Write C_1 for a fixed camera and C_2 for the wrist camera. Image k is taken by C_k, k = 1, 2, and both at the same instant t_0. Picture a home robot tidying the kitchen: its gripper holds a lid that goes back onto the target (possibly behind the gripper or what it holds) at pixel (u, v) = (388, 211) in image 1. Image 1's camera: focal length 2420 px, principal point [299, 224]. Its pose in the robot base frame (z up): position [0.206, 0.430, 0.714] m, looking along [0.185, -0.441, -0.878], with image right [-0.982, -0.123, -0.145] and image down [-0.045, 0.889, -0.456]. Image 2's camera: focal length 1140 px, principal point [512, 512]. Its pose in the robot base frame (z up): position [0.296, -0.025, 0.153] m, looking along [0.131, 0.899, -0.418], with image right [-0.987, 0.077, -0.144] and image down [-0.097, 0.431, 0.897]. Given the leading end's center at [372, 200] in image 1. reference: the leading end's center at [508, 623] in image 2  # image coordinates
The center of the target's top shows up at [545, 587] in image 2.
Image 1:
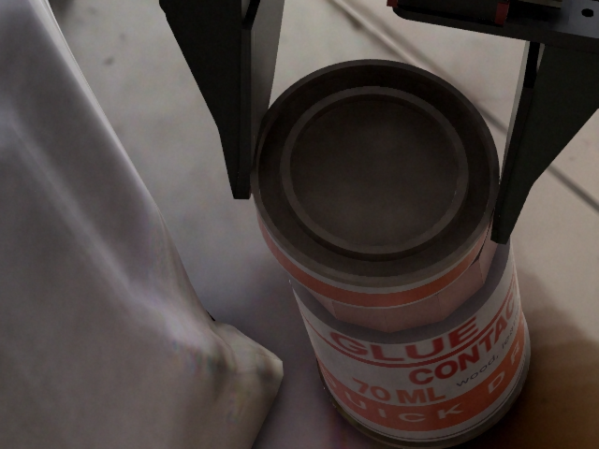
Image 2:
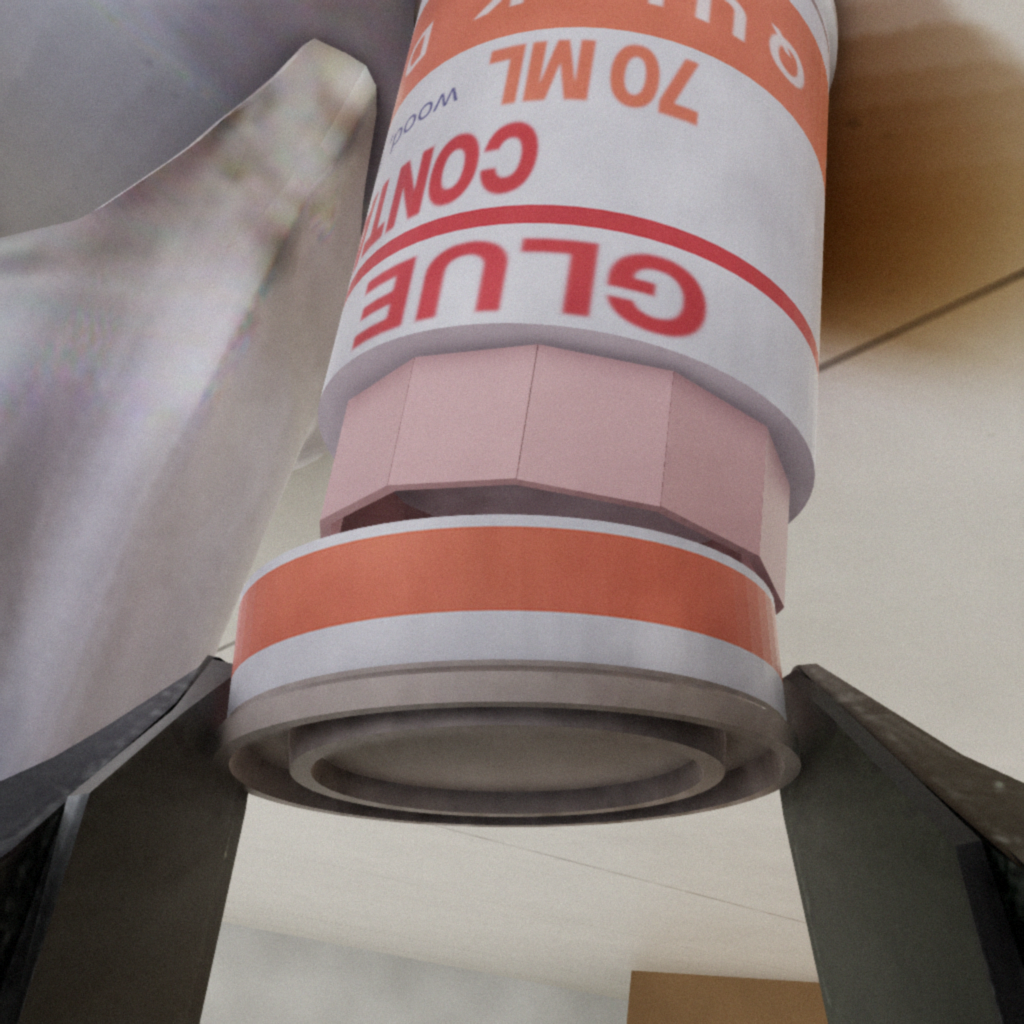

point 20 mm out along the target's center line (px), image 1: [380, 178]
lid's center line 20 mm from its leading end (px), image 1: [374, 168]
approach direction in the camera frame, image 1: [0.14, 0.46, 0.88]
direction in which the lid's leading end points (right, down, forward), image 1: [0.00, 0.43, 0.90]
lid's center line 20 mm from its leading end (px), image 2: [508, 778]
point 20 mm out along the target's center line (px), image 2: [523, 735]
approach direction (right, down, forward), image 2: [0.14, -0.90, 0.42]
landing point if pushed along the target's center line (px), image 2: [514, 582]
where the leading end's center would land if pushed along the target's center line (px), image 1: [375, 209]
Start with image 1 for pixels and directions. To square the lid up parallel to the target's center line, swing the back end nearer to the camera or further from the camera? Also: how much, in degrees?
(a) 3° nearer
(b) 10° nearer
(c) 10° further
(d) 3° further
d
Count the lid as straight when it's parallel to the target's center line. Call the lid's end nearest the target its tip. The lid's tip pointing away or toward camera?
away
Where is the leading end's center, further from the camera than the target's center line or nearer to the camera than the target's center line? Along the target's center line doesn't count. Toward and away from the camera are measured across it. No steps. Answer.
further
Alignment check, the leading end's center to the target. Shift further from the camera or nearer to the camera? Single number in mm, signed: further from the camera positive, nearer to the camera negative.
-2
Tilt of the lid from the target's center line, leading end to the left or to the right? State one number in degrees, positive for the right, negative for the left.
-8
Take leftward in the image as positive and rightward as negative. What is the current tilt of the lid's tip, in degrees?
8°
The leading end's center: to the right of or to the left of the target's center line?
left
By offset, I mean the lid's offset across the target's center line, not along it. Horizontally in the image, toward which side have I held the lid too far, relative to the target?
The left.
